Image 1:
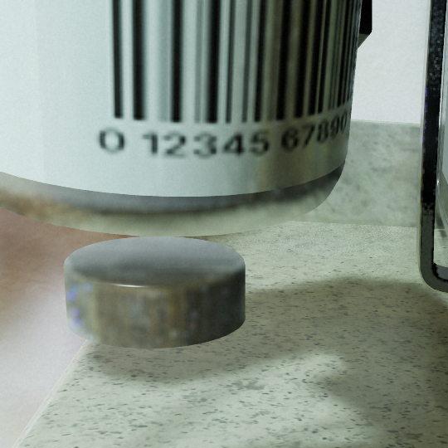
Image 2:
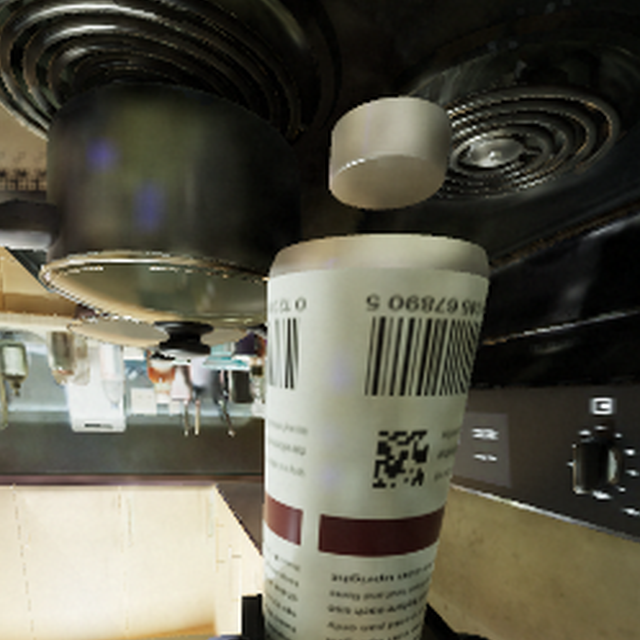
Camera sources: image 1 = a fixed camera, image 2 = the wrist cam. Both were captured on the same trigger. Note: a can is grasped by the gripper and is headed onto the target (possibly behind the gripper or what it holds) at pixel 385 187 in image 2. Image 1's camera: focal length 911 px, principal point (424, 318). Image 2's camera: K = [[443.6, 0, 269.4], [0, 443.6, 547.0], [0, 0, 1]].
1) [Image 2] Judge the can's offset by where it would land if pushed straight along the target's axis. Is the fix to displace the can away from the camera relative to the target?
No

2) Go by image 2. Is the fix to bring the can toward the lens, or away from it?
Toward the lens, 2.6 mm.

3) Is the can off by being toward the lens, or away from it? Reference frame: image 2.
Away from the lens, 2.6 mm.

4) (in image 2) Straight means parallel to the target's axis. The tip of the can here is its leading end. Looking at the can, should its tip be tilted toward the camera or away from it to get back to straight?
away

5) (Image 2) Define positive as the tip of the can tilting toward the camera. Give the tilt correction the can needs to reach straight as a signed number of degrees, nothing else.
-7.0

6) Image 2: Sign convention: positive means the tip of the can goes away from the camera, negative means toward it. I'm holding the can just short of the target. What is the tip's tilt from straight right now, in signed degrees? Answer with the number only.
-7.0
